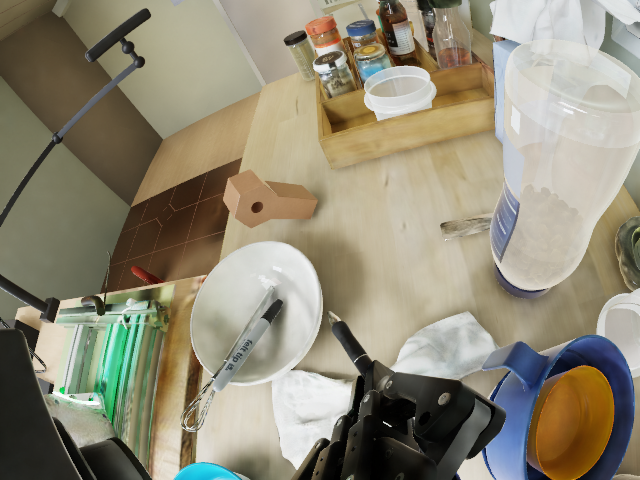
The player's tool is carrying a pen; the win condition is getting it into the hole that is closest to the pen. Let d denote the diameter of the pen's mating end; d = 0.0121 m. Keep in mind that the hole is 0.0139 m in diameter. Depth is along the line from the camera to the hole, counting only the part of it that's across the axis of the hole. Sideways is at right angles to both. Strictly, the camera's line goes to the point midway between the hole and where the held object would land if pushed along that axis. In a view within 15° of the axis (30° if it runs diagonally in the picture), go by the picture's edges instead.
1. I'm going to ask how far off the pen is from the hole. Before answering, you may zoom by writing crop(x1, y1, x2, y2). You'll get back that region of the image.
crop(220, 150, 430, 360)
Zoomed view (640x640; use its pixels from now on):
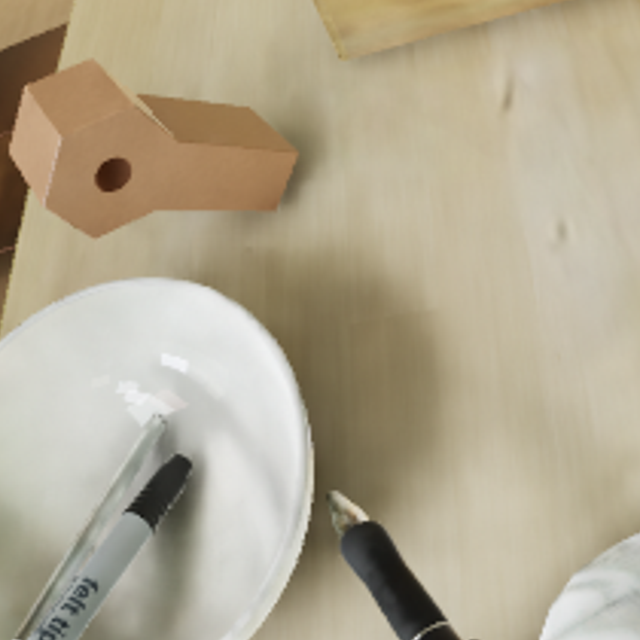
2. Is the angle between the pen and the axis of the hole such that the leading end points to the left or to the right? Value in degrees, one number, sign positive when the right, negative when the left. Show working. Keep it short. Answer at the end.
Leading end at (331, 493)
30 mm back along its center line: (392, 584)
If it were straight, that would be at (402, 582)
The difference has a component of 8.5 px to the left
At about 4.36 px/mm, that's 8.5 / 4.36 = 1.9 mm
Its tail end leans asin(1.9 / 30) = 4° that way, so its leading end points to the right
=> 4
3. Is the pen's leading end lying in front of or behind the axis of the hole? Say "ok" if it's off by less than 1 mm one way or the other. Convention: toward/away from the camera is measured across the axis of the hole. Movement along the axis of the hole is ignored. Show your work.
Leading end at (331, 493), hole at (113, 174)
Gap along the axis ≈ 146.7 mm
Pushed straight in, it lands at (100, 190)
Its miss has a component of 4.8 px away from the viewer
Scale that way ≈ 2.24 px/mm
Offset = 4.8 / 2.24 = 2.1 mm
=> behind
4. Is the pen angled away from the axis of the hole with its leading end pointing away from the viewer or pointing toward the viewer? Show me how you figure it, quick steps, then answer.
Leading end at (331, 493)
30 mm back along its center line: (392, 584)
If it were straight, that would be at (402, 582)
The difference has a component of 3.8 px toward the viewer
At about 1.55 px/mm, that's 3.8 / 1.55 = 2.5 mm
Its tail end leans asin(2.5 / 30) = 5° that way, so its leading end points away from the viewer
=> away
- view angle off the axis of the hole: 38°
